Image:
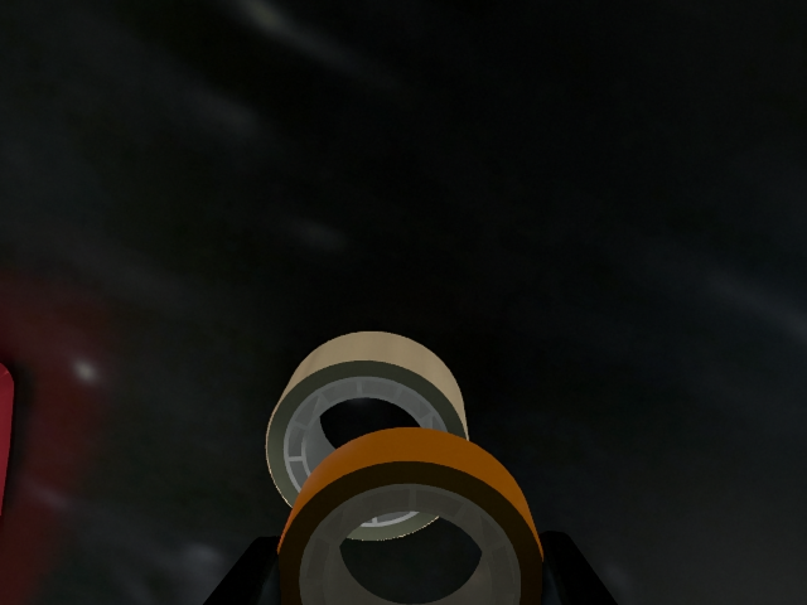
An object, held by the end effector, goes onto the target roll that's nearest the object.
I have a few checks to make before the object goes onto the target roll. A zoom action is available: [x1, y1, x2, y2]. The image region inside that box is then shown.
[200, 155, 650, 605]
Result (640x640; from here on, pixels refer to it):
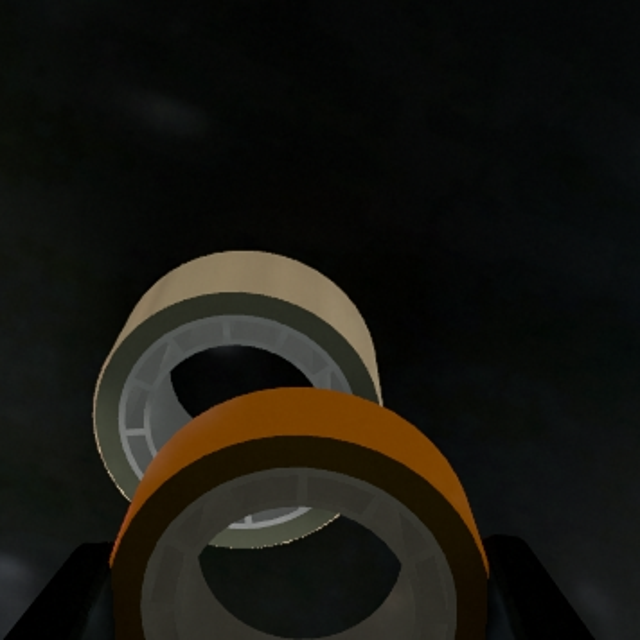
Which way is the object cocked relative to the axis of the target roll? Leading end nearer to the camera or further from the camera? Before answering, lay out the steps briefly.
Leading end at [300, 548]
10 mm back along its center line: [298, 600]
If it were straight, that would be at [298, 606]
The difference has a component of 6.1 px nearer to the camera
At about 7.5 px/mm, that's 6.1 / 7.5 = 0.8 mm
Its back end leans asin(0.8 / 10) = 5° that way, so its leading end points further from the camera
Answer: Further
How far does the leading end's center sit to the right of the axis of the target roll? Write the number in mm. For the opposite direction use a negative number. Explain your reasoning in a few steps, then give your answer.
Leading end at [300, 548], target roll at [237, 425]
Gap along the axis ≈ 19.6 mm
Pushed straight on, it lands at [302, 460]
Its miss has a component of 68.1 px to the right
Scale that way ≈ 6.93 px/mm
Offset = 68.1 / 6.93 = 9.8 mm
Answer: 9.8
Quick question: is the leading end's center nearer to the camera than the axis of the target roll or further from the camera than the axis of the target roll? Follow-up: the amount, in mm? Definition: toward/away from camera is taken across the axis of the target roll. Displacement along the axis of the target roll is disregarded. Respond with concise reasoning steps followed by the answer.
Leading end at [300, 548], target roll at [237, 425]
Gap along the axis ≈ 19.6 mm
Pushed straight on, it lands at [302, 460]
Its miss has a component of 27.8 px further from the camera
Scale that way ≈ 6.14 px/mm
Offset = 27.8 / 6.14 = 4.5 mm
Answer: Further, 4.5 mm
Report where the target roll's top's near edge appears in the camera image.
[249, 288]
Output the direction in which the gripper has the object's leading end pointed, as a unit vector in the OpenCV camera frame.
[0.03, -0.19, 0.98]
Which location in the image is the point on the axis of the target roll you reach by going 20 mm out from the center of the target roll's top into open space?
[222, 510]
